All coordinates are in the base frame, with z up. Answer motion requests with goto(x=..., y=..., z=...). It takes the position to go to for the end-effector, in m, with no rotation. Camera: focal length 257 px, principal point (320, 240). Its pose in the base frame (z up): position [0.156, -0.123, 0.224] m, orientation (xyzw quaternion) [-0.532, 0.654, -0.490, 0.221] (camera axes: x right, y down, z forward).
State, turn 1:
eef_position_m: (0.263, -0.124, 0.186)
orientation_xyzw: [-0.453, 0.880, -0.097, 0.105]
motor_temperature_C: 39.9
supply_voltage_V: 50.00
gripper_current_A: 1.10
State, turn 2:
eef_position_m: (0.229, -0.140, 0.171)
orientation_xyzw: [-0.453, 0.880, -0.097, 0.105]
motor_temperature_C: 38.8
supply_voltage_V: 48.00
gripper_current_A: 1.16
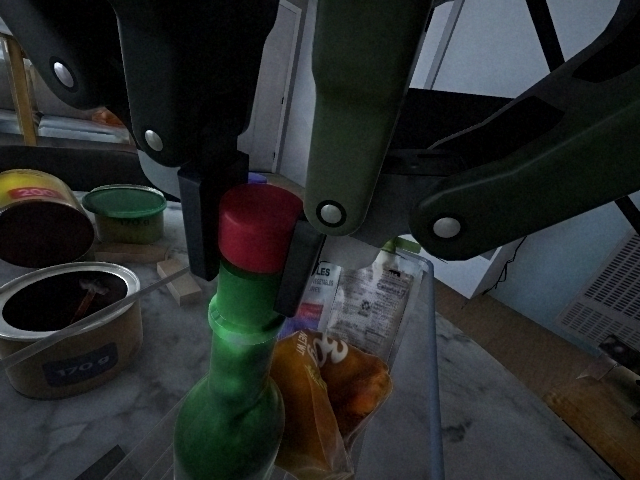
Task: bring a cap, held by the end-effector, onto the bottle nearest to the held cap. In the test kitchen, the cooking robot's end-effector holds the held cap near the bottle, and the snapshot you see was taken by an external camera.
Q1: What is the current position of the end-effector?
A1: (0.229, -0.140, 0.171)

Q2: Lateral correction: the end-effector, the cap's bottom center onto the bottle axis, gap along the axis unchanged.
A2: goto(x=0.229, y=-0.140, z=0.171)
